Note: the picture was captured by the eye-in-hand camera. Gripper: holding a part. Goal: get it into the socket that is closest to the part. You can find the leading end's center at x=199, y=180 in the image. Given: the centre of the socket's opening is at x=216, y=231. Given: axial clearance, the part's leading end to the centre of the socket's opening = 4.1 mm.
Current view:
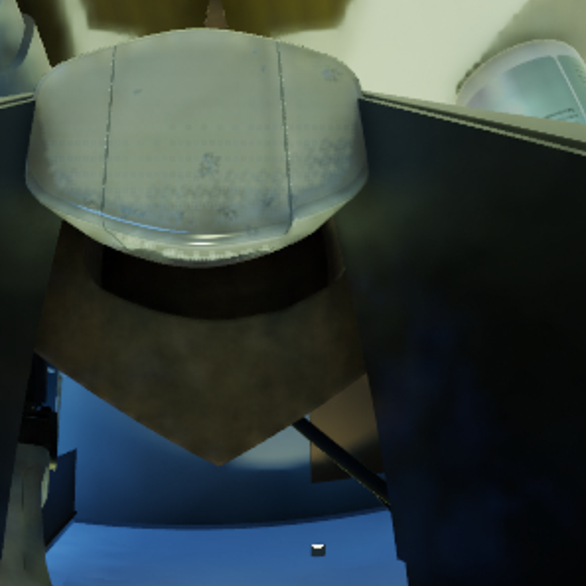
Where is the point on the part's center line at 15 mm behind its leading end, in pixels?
x=196, y=153
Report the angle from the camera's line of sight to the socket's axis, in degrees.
22.0
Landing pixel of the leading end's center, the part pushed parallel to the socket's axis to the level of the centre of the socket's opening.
x=199, y=191
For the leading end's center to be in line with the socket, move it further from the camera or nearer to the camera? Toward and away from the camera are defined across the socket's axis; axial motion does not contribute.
nearer
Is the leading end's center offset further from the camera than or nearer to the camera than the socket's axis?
further
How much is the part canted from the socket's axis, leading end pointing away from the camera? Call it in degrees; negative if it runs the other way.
12.6
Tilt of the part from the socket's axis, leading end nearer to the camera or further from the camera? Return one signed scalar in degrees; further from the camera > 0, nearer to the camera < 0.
12.6
